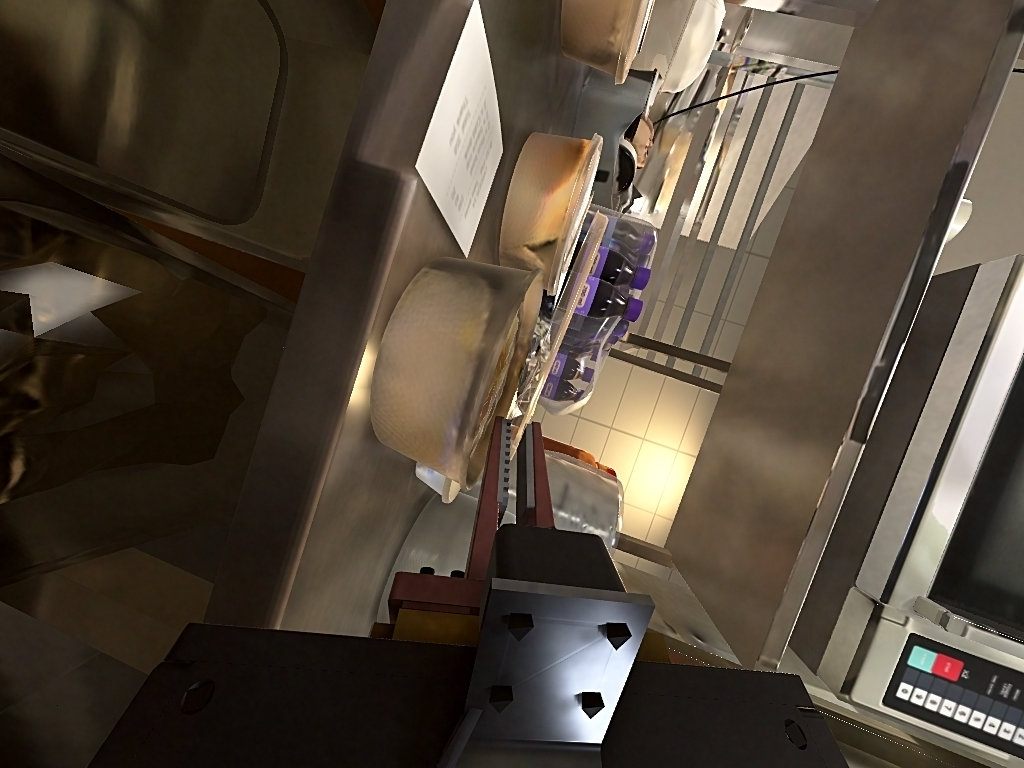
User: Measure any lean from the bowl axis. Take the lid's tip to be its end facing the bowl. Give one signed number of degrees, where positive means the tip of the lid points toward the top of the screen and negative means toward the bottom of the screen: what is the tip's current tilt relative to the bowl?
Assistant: 3.3
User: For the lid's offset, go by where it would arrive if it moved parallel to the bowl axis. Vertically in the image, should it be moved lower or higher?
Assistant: Lower
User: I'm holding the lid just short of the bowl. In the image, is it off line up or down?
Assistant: up
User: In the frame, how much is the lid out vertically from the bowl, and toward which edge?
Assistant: 30.8 mm, toward the top edge
